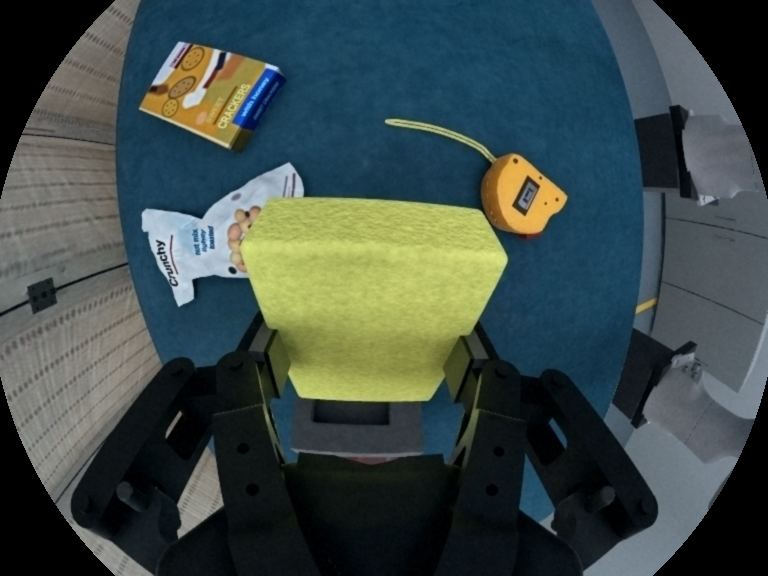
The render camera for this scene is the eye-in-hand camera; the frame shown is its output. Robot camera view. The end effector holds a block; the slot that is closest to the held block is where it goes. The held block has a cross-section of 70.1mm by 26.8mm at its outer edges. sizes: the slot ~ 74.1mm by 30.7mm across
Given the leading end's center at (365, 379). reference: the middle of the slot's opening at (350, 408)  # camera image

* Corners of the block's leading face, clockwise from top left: (304, 356), (425, 359), (430, 401), (298, 398)
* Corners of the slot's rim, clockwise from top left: (313, 391), (389, 394), (391, 425), (310, 422)
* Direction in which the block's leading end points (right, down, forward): [-0.09, 0.69, 0.71]
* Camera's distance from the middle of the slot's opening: 26.1 cm
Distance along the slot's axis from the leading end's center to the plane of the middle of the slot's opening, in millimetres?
Can't tell exactly at this size: probably 93 to 120 mm. A closer look would help.
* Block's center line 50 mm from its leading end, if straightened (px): (368, 330)
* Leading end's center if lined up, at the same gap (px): (347, 353)
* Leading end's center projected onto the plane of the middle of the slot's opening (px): (361, 425)
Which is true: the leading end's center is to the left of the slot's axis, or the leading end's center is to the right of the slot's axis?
Right
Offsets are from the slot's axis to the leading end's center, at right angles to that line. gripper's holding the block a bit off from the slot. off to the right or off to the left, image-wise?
to the right
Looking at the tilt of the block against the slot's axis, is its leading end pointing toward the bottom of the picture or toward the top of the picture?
Down
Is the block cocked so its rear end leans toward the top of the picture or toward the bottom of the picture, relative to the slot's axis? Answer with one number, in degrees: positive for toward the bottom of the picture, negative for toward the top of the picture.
-2
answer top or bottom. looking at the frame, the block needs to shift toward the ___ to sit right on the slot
top
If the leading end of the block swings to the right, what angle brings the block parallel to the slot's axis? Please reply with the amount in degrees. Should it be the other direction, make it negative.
0
